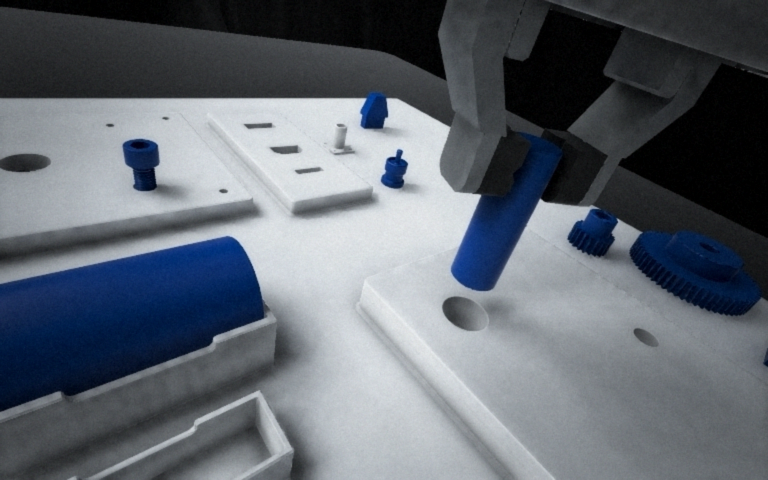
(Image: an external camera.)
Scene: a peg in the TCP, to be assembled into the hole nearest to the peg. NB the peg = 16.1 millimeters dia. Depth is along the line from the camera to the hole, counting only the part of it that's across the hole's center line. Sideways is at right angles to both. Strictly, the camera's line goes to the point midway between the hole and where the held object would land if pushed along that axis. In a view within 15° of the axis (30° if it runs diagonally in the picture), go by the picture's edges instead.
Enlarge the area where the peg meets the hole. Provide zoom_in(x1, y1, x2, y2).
zoom_in(370, 90, 650, 370)
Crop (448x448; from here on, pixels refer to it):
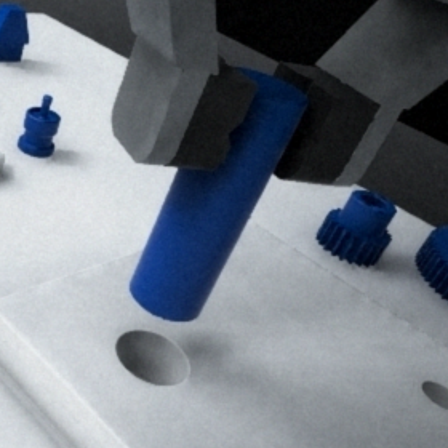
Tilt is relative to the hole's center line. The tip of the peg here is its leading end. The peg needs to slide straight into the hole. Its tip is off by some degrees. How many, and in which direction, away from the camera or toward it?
2.0 degrees, toward the camera.
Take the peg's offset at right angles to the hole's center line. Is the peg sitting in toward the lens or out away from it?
out
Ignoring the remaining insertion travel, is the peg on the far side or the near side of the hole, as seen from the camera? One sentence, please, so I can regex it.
It is on the far side.
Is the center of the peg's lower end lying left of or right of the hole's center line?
Left
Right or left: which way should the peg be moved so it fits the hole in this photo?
right
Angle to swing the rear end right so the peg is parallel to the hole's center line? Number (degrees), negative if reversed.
-1.2
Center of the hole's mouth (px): (152, 356)
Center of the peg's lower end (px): (164, 298)
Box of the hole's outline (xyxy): [116, 330, 189, 385]
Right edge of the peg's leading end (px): (199, 314)
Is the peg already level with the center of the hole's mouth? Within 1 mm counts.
No
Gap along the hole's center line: 14 mm
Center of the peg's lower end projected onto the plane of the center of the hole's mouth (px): (144, 344)
